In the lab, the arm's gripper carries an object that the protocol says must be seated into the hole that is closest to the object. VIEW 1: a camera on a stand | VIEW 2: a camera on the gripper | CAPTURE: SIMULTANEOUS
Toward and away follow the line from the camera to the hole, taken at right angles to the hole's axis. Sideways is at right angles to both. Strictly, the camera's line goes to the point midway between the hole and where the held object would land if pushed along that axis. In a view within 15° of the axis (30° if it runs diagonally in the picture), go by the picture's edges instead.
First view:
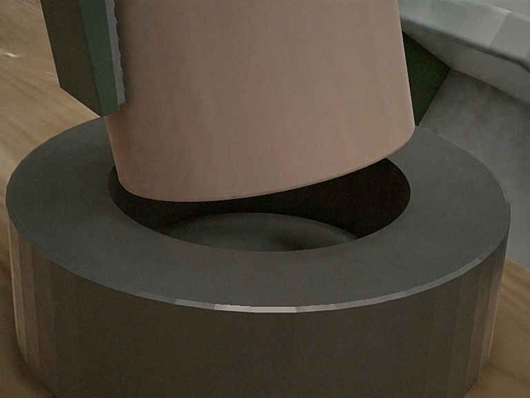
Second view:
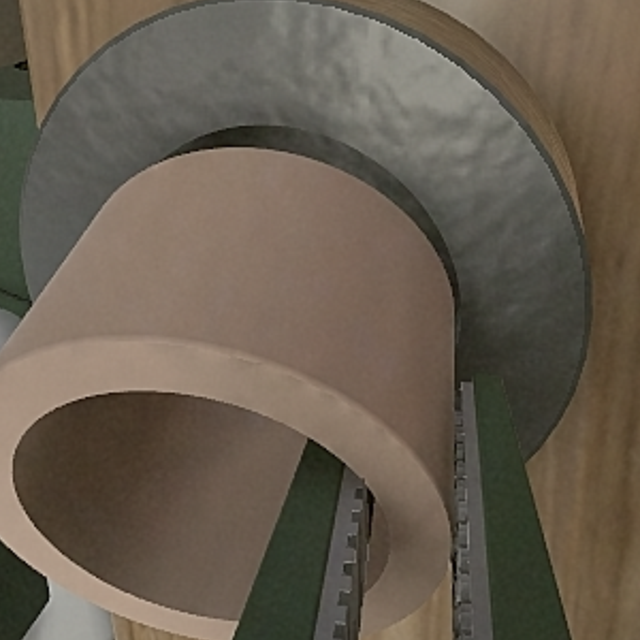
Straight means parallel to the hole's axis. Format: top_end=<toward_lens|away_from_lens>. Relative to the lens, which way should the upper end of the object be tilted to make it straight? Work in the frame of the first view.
top_end=toward_lens
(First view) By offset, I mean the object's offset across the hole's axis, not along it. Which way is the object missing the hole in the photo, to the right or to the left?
It's missing it to the right.
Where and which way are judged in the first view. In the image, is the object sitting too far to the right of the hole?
Yes
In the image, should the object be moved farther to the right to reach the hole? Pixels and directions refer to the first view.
No
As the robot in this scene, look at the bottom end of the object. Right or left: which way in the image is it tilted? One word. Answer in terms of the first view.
right
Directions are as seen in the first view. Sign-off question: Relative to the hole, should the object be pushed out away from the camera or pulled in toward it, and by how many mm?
Out away from the camera, 3 mm
